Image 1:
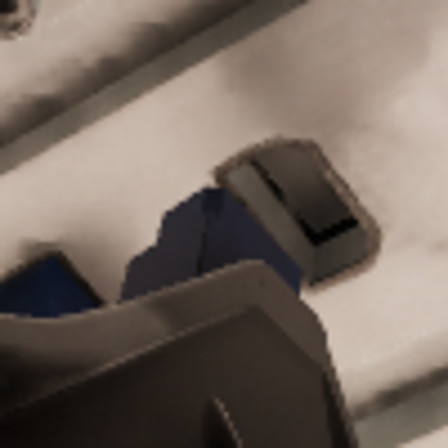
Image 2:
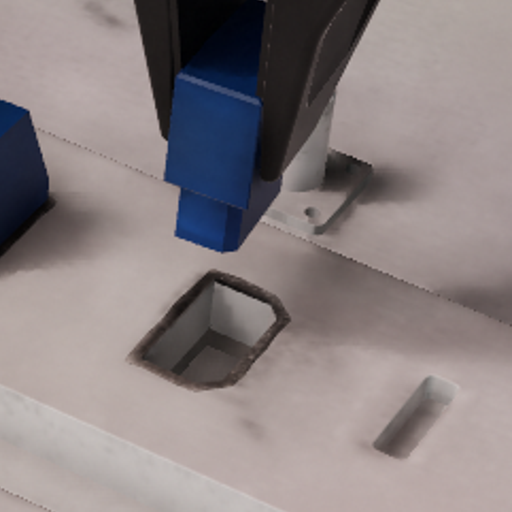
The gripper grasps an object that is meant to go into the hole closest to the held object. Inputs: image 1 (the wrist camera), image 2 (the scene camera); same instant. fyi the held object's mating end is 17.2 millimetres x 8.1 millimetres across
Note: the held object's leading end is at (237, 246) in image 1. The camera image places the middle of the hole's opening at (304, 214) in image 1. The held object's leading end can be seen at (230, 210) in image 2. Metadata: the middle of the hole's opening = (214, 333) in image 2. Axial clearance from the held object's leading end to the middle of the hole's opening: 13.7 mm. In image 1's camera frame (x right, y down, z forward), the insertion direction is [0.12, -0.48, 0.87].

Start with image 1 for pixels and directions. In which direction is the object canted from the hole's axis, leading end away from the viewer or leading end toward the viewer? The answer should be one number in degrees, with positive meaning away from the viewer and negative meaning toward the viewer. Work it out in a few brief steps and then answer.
If it were straight, the object would be seen about 36° from end-on
It's seen about 36° from end-on
Its back end leans 36 - 36 = 0°
Answer: 0

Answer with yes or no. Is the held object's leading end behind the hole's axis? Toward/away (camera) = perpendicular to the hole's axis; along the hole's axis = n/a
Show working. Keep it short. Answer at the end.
Image 1: leading end at (237, 246), hole at (304, 214)
Image 2: leading end at (230, 210), hole at (214, 333)
Let g be the gap along the axis, d the offset away from image 1's camera, and s the offset to the right in image 1
s ≈ -7.5 mm
In image 1 it looks 4.4 mm out along the axis: 0.56 g + 0.83 d + 0.03 s = 4.4
In image 2 it looks 15.8 mm out along the axis: 0.77 g - 0.29 d - 0.57 s = 15.8
Solving: g = 13.6 mm, d = -3.6 mm
Answer: no

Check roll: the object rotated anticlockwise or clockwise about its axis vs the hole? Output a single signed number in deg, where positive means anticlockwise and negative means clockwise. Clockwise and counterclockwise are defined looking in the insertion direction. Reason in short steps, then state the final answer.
Across its leading end, its midline runs from (189, 196) to (283, 294)
Matched to the hole, that would run from (194, 193) to (277, 297)
So it's rolled about 5° anticlockwise
Answer: 5

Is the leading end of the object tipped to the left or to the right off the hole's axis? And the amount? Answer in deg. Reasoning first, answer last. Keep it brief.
Leading end at (237, 246)
10 mm back along its center line: (229, 300)
If it were straight, that would be at (228, 299)
The difference has a component of 0.5 px to the right
At about 9.16 px/mm, that's 0.5 / 9.16 = 0.1 mm
Its back end leans asin(0.1 / 10) = 1° that way, so its leading end points to the left
Answer: left, 1°

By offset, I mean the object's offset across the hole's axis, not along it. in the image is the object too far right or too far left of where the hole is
too far left

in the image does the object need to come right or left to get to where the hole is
right
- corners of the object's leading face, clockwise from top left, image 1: (162, 213), (216, 178), (310, 278), (256, 310)
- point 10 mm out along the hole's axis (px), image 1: (299, 261)
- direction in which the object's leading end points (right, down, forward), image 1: [0.11, -0.48, 0.87]
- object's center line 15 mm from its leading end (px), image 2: (242, 117)
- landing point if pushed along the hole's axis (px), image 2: (219, 292)
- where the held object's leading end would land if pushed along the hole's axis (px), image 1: (247, 182)

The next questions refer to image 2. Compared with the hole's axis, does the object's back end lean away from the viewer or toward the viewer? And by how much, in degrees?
0°
